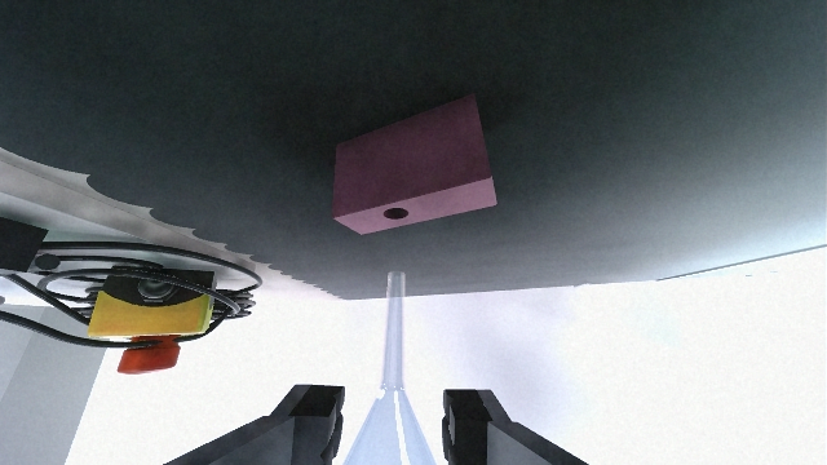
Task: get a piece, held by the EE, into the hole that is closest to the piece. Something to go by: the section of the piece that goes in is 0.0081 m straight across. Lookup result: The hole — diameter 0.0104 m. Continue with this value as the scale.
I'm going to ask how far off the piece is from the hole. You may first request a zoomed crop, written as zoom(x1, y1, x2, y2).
zoom(260, 140, 490, 370)
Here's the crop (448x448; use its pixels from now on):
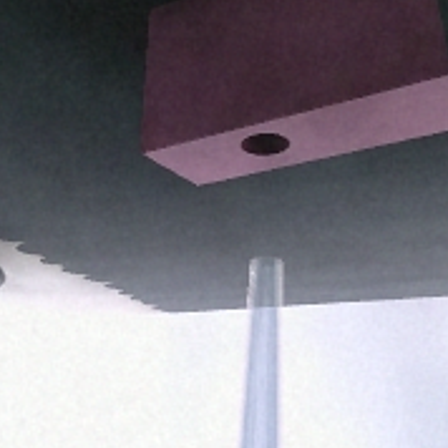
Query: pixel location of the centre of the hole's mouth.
(265, 144)
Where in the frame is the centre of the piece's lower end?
(266, 261)
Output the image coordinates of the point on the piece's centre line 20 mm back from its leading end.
(262, 371)
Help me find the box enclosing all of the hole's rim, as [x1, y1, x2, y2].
[240, 133, 290, 155]
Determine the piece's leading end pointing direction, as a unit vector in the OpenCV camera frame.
[0.00, -0.85, 0.53]
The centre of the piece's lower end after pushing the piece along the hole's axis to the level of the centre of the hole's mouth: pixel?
(262, 148)
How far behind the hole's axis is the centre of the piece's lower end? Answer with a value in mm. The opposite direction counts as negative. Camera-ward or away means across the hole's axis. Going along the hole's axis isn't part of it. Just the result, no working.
1.6
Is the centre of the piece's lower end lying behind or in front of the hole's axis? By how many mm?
Behind, 1.6 mm
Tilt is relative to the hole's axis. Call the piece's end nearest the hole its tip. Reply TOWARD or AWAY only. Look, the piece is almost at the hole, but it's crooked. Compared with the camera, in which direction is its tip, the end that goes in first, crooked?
AWAY
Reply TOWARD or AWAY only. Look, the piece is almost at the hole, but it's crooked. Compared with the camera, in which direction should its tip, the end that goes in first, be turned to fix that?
TOWARD
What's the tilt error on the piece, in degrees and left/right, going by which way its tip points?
4° right
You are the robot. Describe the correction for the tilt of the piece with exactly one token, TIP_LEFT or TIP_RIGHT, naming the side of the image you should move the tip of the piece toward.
TIP_LEFT
